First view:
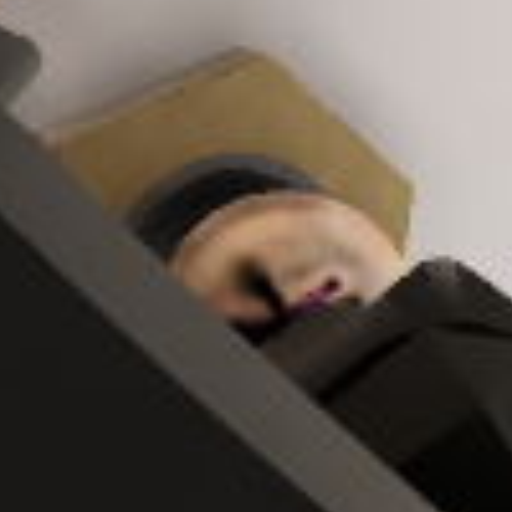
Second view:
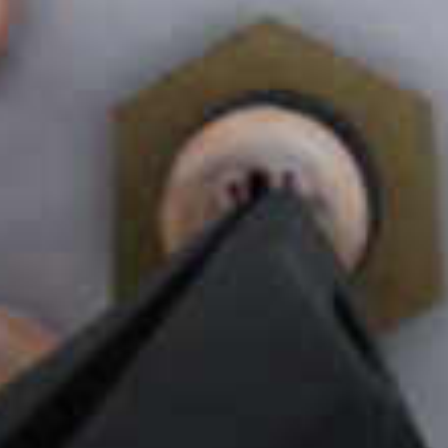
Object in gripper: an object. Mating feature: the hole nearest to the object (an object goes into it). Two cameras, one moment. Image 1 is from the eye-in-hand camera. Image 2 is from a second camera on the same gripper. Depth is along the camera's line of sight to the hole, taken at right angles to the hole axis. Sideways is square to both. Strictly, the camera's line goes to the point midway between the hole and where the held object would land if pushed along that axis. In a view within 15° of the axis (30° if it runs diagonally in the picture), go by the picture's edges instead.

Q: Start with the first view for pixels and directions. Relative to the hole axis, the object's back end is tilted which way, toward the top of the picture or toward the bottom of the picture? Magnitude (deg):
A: 8° down
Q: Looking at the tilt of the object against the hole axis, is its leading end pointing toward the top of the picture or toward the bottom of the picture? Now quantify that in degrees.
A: 8° up
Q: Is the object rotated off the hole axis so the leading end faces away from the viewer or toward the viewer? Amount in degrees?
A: 16° away
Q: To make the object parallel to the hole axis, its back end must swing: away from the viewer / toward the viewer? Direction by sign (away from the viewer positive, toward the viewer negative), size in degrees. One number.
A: 16
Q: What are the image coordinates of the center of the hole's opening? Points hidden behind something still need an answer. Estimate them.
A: (232, 283)
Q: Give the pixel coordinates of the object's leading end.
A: (278, 303)
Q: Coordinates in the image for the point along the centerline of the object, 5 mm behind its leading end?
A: (287, 313)
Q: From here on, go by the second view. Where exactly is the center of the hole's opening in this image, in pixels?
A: (272, 200)
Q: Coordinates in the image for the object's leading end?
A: (268, 201)
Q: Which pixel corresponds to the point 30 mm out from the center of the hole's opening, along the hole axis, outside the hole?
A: (263, 211)
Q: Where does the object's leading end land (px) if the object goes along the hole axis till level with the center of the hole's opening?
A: (272, 198)
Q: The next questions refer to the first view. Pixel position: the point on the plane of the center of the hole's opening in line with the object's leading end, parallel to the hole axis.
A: (234, 281)
